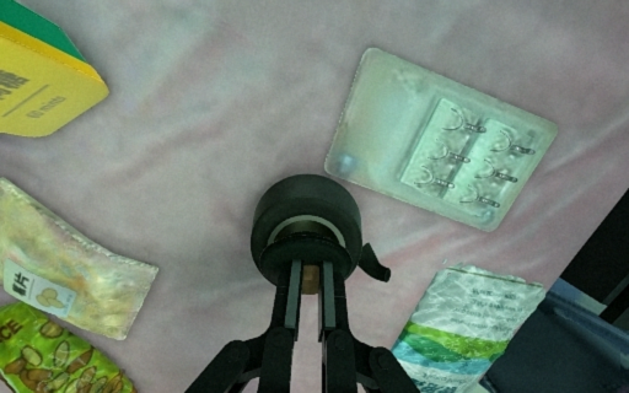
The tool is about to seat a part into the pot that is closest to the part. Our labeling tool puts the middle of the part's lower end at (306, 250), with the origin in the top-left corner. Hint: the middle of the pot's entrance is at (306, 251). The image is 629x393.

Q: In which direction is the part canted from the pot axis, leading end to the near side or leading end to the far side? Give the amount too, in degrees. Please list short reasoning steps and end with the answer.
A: If it were straight, the part would be seen about 31° from end-on
It's seen about 55° from end-on
Its rear end leans 55 - 31 = 24° to the far side, so its leading end points to the near side
Answer: 24 degrees to the near side
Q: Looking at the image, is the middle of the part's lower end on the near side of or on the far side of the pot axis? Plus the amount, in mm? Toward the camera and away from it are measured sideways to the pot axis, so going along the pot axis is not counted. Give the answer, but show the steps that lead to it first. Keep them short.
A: Leading end at (306, 250), pot at (306, 251)
Gap along the axis ≈ 9.4 mm
Pushed straight in, it lands at (306, 243)
Its miss has a component of 8.0 px to the near side
Scale that way ≈ 1.21 px/mm
Offset = 8.0 / 1.21 = 6.6 mm
Answer: 6.6 mm to the near side
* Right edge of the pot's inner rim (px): (340, 253)
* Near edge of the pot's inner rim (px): (307, 219)
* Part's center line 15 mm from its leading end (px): (305, 270)
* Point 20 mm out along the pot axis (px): (305, 268)
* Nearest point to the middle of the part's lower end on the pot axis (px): (305, 258)
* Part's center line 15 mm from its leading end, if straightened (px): (305, 263)
